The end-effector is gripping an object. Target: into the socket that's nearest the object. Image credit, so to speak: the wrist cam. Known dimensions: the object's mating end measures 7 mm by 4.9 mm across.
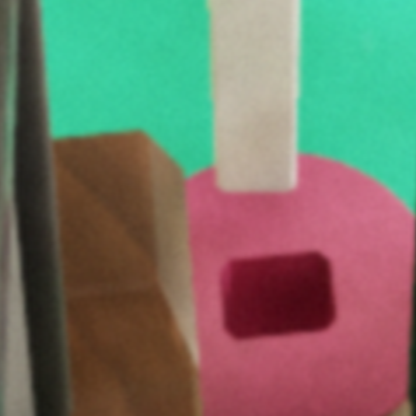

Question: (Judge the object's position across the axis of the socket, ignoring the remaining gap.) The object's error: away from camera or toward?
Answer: Away from the camera.
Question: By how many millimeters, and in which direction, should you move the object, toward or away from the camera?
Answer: 8.2 mm toward the camera
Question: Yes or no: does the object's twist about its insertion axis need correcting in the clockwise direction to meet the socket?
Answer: No
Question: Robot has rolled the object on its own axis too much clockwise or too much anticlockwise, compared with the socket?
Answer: clockwise
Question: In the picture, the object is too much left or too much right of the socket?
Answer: Too much left
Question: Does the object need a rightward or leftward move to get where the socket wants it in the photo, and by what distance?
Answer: Rightward, 1.9 mm
